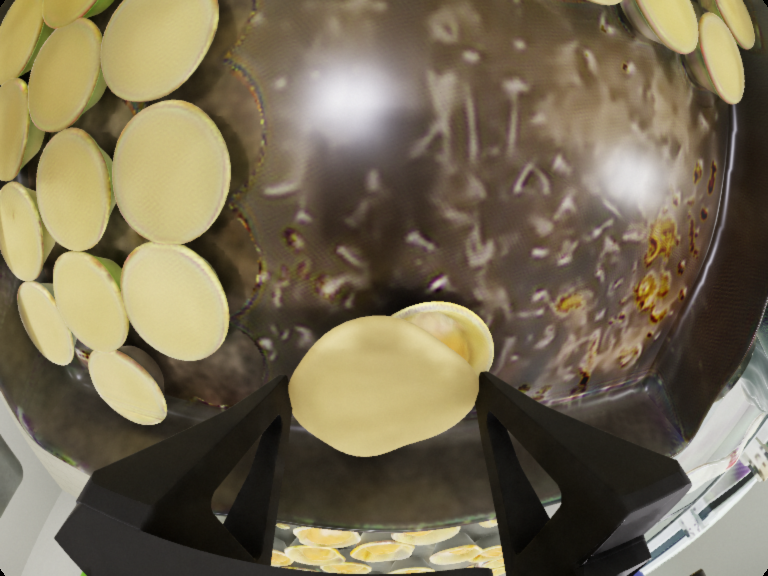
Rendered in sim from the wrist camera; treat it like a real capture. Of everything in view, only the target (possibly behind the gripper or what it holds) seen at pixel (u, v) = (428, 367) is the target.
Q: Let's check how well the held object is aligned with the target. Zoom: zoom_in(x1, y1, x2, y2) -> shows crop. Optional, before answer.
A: zoom_in(200, 196, 580, 576)
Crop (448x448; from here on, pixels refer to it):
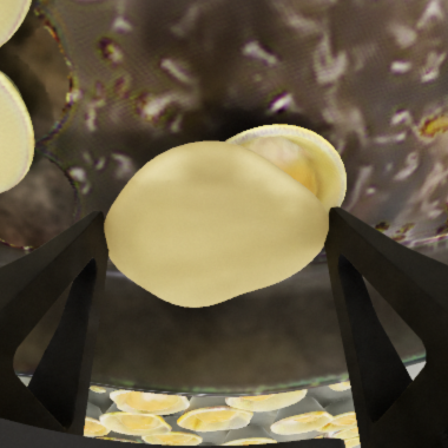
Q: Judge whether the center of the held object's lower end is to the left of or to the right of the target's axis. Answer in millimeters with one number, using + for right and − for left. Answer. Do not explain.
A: -17.7
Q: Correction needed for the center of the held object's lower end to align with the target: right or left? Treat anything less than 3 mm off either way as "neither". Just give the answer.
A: right
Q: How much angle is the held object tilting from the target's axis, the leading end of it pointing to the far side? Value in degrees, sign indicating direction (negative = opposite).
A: -10
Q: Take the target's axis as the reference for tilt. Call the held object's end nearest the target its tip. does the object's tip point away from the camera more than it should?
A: no
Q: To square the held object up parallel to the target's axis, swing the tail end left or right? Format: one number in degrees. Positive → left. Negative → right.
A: -5
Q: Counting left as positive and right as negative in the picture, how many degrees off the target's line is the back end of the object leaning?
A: 5°
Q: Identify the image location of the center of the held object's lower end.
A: [217, 227]
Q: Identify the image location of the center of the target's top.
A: [269, 201]
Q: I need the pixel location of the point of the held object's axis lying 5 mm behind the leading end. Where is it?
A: [217, 240]
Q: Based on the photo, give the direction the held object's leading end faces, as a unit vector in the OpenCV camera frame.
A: [-0.01, -0.58, 0.82]
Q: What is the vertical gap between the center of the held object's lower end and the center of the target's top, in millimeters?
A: 10.4 mm
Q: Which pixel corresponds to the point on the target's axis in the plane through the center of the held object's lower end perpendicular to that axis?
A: [275, 222]
